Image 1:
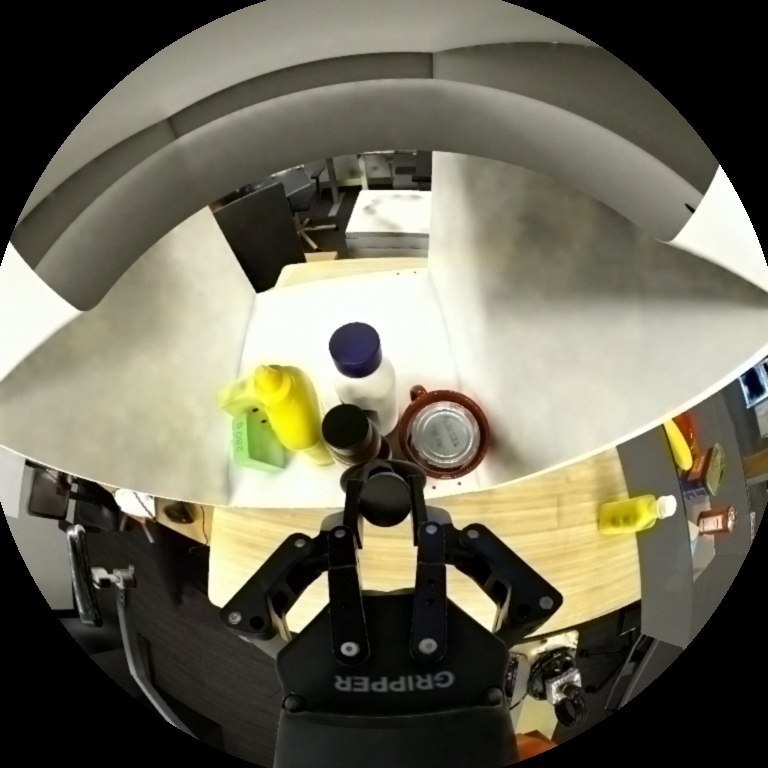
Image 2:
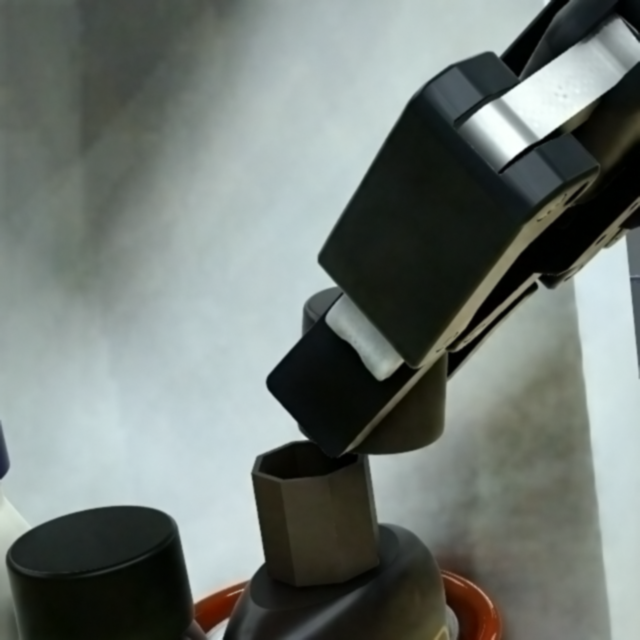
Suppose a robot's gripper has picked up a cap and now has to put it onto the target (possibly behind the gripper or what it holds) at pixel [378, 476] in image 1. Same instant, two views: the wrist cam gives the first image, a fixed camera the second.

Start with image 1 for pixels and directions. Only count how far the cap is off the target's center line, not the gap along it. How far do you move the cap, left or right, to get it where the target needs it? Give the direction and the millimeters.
4.9 mm left
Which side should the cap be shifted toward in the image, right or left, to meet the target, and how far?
Left, 4.9 mm
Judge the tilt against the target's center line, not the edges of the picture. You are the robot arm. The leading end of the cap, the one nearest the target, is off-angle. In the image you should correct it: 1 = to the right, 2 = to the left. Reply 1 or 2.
1
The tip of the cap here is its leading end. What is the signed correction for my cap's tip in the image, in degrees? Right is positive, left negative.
3°
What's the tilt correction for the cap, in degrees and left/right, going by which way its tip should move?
3° right
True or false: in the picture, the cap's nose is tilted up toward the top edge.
True
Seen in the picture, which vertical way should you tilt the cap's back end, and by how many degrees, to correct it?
Up, 9°
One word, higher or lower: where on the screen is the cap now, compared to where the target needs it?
lower
